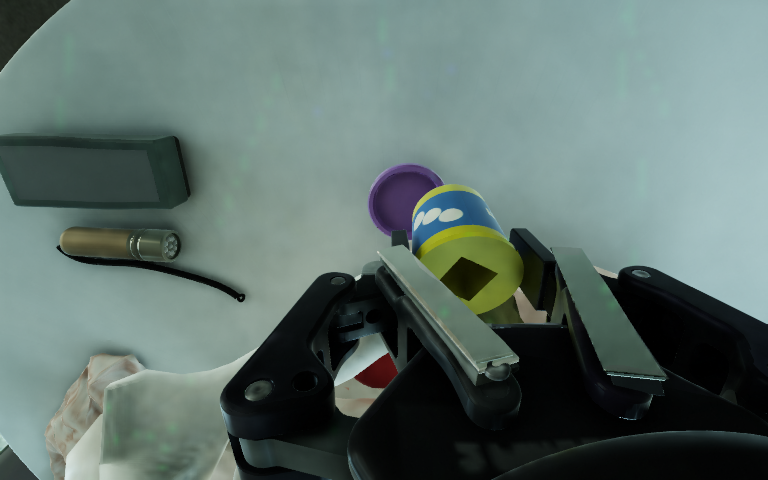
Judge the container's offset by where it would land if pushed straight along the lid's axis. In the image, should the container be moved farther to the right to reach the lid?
No
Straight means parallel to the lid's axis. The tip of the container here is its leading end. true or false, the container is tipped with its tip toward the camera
true
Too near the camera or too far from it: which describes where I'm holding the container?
Too near the camera.
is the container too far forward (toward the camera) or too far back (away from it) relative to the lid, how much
too far forward, 5.7 mm
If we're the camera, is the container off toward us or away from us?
toward us
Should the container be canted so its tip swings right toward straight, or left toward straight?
Right
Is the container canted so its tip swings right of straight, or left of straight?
Left
